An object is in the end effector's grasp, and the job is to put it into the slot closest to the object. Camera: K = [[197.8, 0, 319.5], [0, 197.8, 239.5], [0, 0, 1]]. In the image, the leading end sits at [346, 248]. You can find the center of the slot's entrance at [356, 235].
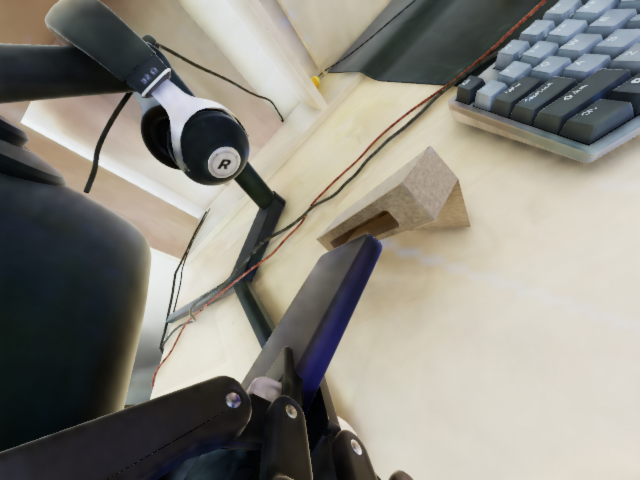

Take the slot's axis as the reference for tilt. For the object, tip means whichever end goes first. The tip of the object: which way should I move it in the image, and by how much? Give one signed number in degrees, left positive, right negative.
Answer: -8°
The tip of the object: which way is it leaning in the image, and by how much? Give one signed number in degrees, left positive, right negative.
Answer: 8°
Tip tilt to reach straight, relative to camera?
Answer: 3° away from the camera.
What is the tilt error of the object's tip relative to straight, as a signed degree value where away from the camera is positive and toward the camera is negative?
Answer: -3°
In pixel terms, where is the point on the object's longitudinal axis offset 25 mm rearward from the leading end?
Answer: [331, 275]
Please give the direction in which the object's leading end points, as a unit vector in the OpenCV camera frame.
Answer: [0.50, -0.77, 0.40]
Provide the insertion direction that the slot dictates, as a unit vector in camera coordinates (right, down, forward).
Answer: [0.60, -0.67, 0.44]
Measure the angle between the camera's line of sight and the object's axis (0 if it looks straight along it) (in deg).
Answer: 65°
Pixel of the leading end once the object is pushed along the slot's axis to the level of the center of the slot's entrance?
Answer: [357, 234]
